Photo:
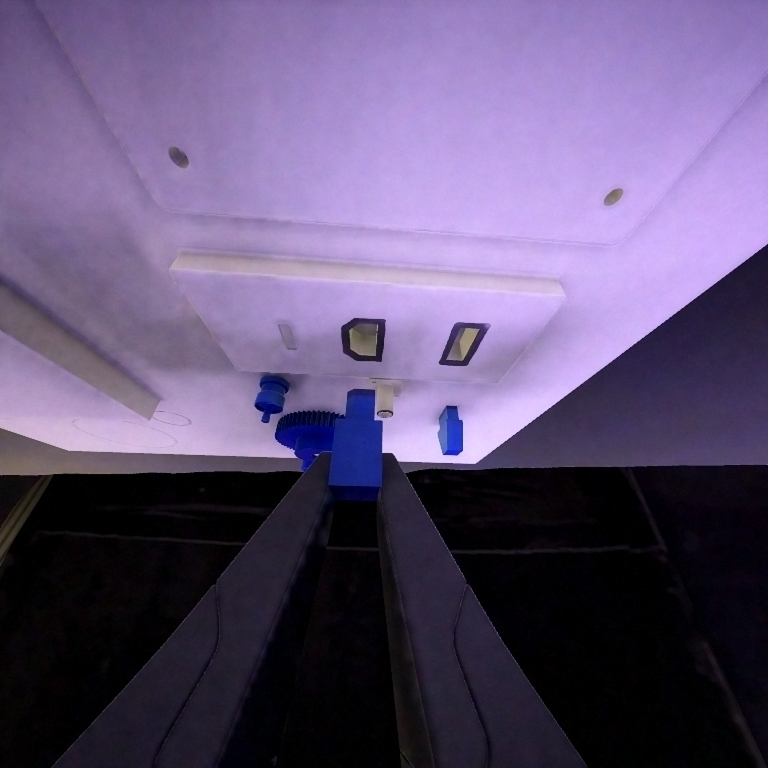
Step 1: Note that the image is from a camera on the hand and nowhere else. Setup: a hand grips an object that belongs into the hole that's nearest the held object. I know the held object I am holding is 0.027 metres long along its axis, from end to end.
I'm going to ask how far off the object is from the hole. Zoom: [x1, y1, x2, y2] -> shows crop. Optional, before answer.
[210, 260, 510, 560]
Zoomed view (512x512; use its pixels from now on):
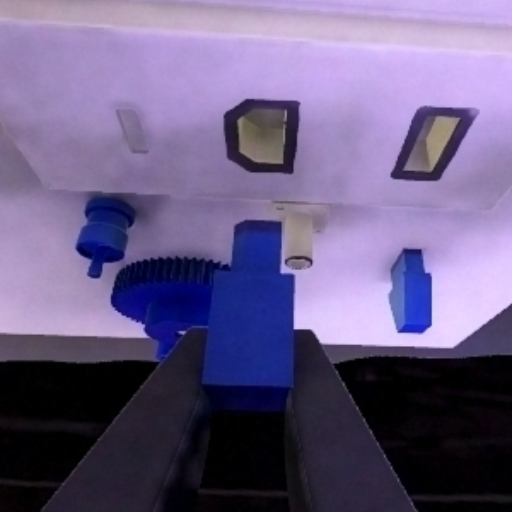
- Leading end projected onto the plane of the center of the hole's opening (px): (264, 133)
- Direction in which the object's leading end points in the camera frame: [0.01, -0.85, 0.53]
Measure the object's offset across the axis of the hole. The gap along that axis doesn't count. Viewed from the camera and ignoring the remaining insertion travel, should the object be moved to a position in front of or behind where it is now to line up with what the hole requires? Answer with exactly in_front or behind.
behind
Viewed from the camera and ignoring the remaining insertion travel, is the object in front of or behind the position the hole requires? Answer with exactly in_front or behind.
in_front
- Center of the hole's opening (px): (261, 139)
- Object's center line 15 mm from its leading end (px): (252, 324)
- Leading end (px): (257, 243)
